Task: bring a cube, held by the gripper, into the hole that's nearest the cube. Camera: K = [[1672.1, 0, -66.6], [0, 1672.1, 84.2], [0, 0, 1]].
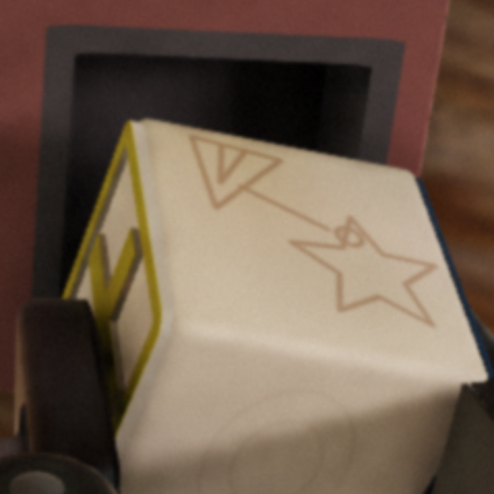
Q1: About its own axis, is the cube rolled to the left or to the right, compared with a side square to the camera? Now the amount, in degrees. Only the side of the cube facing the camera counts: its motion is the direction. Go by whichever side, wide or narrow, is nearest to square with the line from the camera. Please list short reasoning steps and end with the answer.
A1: Across its leading end, its midline runs from [88, 222] to [367, 268]
Square to the camera, that would run from [86, 270] to [376, 220]
So it's rolled about 26° to the right
So: right, 26°
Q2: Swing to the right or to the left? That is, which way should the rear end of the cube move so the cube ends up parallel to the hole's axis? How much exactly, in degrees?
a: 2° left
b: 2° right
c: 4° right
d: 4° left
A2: c
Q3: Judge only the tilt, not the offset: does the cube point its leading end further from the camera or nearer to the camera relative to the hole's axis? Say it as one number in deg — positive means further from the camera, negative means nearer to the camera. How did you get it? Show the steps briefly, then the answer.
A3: Leading end at [229, 245]
20 mm back along its center line: [256, 388]
If it were straight, that would be at [262, 357]
The difference has a component of 31.0 px further from the camera
At about 8.53 px/mm, that's 31.0 / 8.53 = 3.6 mm
Its rear end leans asin(3.6 / 20) = 10° that way, so its leading end points nearer to the camera
So: -10
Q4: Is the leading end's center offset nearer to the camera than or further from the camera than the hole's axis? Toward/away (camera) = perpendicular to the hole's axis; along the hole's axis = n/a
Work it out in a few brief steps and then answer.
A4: Leading end at [229, 245], hole at [210, 186]
Gap along the axis ≈ 9.9 mm
Pushed straight in, it lands at [215, 198]
Its miss has a component of 13.2 px further from the camera
Scale that way ≈ 7.78 px/mm
Offset = 13.2 / 7.78 = 1.7 mm
So: further
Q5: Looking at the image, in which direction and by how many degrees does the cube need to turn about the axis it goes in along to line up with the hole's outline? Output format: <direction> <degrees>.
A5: counterclockwise 11
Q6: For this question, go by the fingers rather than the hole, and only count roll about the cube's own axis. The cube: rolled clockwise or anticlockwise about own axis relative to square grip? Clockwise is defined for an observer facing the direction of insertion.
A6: clockwise
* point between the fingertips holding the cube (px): [237, 382]
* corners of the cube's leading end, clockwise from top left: [129, 110], [421, 162], [317, 364], [52, 322]
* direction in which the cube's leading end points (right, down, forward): [0.01, -0.61, 0.79]
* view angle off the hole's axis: 31°
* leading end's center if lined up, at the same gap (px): [223, 233]
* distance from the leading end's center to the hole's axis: 1.7 mm
